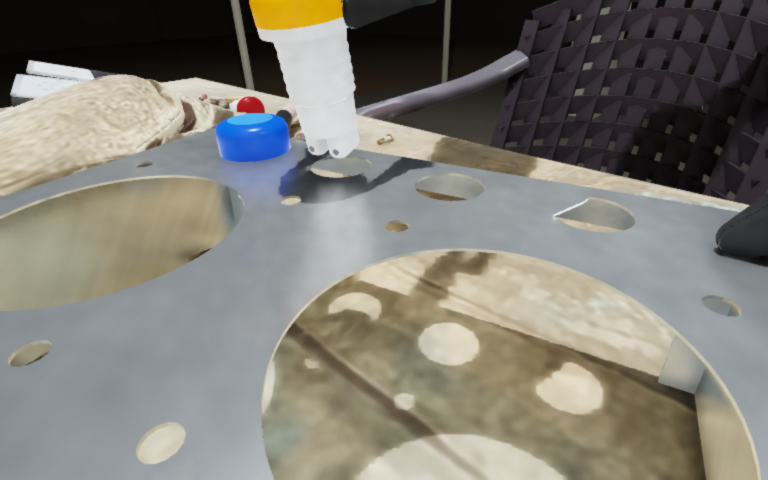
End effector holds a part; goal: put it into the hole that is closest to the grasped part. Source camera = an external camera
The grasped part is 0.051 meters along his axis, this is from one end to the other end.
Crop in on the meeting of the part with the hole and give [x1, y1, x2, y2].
[160, 0, 480, 320]
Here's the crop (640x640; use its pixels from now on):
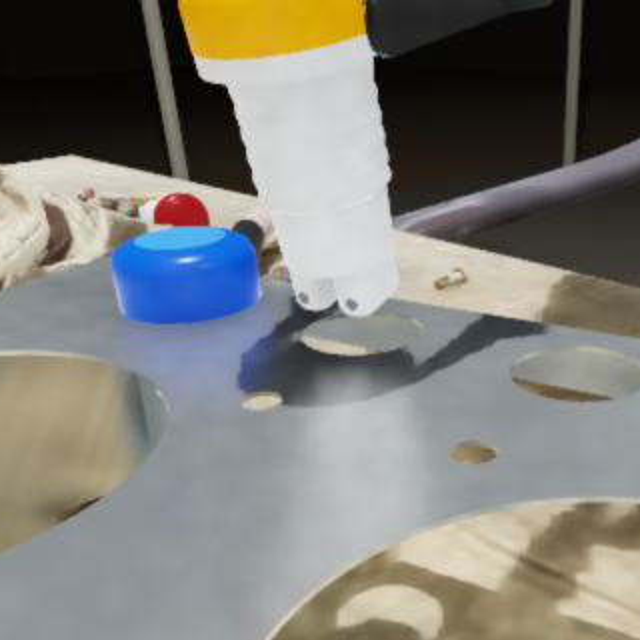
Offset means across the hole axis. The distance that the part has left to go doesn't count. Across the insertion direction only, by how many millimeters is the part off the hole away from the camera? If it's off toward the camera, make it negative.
-6.2 mm
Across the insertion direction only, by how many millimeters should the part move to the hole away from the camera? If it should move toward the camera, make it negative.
+6.2 mm
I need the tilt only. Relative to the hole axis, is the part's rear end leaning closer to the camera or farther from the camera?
Closer
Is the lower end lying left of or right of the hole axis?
Left
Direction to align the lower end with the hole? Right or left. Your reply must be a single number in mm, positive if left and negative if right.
-1.6
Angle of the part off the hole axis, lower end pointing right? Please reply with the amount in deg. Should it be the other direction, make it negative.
7
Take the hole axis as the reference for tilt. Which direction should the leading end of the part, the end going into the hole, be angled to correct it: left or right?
left
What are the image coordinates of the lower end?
[350, 301]
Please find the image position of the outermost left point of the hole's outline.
[300, 335]
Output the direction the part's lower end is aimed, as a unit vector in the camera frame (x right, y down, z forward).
[0.13, 0.77, 0.63]
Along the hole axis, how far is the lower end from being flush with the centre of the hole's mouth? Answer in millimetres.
7.7 mm
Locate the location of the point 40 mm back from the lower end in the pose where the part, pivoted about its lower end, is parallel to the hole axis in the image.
[327, 28]
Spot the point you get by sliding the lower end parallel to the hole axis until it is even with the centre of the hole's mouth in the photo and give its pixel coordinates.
[354, 345]
